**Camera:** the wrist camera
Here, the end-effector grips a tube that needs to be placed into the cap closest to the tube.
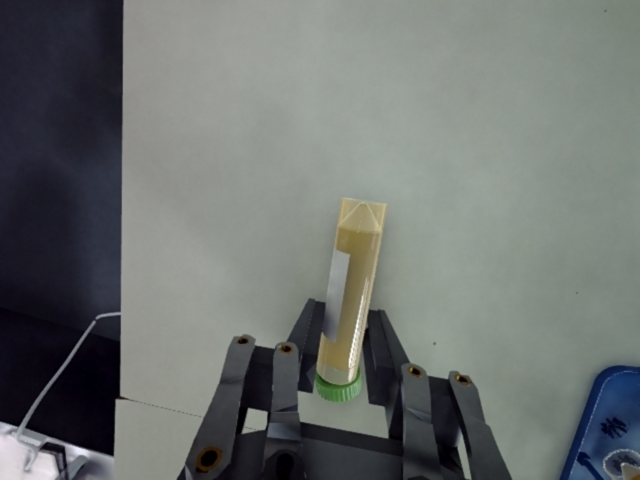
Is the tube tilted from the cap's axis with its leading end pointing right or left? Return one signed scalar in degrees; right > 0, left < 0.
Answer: -13.6
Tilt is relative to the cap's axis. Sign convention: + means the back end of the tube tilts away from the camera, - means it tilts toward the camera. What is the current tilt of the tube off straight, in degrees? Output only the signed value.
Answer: -1.9
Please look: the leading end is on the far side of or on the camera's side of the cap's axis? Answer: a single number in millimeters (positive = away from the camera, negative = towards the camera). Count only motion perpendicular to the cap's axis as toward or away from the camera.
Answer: -11.6
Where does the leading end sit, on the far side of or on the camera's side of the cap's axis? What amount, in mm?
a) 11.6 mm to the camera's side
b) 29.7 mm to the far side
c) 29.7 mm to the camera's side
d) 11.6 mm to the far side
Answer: a
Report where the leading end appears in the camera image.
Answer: [336, 370]
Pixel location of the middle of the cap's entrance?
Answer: [337, 371]
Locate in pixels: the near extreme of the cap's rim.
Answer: [338, 385]
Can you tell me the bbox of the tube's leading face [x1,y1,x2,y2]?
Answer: [316, 356, 356, 385]
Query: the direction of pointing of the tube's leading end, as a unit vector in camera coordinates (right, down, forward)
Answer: [-0.13, 0.97, 0.21]
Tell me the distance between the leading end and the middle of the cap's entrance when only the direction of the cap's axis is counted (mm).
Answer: 10.2 mm
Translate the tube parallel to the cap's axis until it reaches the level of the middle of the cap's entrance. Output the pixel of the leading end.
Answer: [337, 383]
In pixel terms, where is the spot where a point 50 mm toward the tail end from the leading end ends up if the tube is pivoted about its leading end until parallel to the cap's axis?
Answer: [328, 301]
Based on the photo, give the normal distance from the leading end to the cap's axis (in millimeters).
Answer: 11.7 mm
